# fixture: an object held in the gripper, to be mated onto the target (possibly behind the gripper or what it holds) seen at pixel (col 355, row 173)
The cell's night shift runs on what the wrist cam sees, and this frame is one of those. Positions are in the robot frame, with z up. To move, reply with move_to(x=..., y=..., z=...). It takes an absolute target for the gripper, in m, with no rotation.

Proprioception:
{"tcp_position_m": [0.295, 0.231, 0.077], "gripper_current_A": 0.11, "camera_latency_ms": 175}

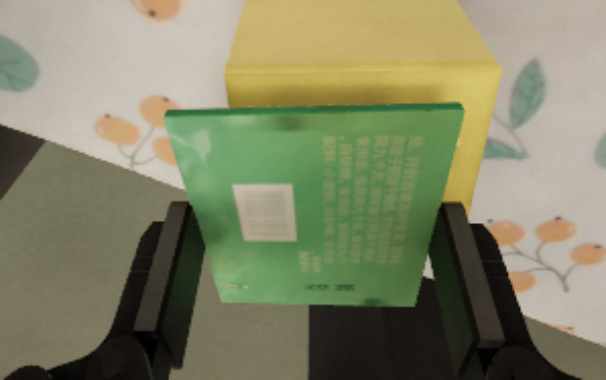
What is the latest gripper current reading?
0.11 A

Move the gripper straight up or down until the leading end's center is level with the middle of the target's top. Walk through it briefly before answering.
Now at [0.295, 0.231, 0.077]
Move by [0.000, 0.000, -0.008]
x: 0.295 + 0.000 = 0.295
y: 0.231 + 0.000 = 0.231
z: 0.077 - 0.008 = 0.069
Answer: move_to(x=0.295, y=0.231, z=0.069)
